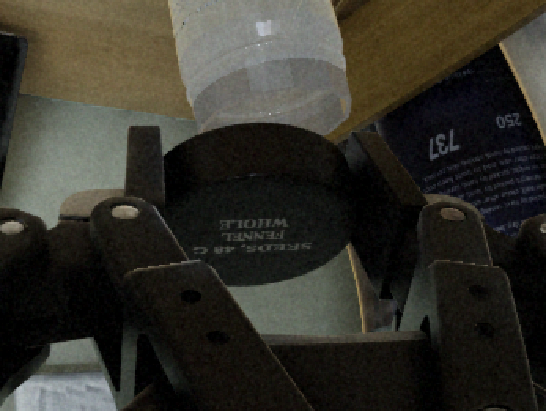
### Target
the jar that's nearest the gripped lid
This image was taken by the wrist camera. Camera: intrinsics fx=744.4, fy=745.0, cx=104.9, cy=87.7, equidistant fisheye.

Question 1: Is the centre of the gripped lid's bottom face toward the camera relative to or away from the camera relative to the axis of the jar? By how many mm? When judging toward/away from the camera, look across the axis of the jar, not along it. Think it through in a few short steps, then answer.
Leading end at (248, 188), jar at (275, 123)
Gap along the axis ≈ 21.0 mm
Pushed straight on, it lands at (233, 107)
Its miss has a component of 24.5 px toward the camera
Scale that way ≈ 1.61 px/mm
Offset = 24.5 / 1.61 = 15.2 mm
Answer: toward, 15.2 mm

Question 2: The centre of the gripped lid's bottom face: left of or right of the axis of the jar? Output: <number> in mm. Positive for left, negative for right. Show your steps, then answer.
Leading end at (248, 188), jar at (275, 123)
Gap along the axis ≈ 21.0 mm
Pushed straight on, it lands at (233, 107)
Its miss has a component of 37.8 px left
Scale that way ≈ 3.97 px/mm
Offset = 37.8 / 3.97 = 9.5 mm
Answer: +9.5

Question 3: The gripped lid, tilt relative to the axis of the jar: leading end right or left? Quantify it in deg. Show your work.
Leading end at (248, 188)
10 mm back along its center line: (252, 225)
If it were straight, that would be at (256, 229)
The difference has a component of 2.8 px left
At about 4.45 px/mm, that's 2.8 / 4.45 = 0.6 mm
Its back end leans asin(0.6 / 10) = 3° that way, so its leading end points right
Answer: right, 3°

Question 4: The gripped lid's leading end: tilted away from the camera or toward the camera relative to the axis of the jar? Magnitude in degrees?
away, 17°

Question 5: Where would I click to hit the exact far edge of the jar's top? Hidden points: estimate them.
(279, 151)

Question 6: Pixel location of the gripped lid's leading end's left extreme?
(149, 202)

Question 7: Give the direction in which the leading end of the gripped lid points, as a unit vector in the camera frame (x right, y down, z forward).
[0.05, -0.73, 0.68]

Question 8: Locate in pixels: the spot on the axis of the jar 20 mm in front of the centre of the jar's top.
(290, 195)
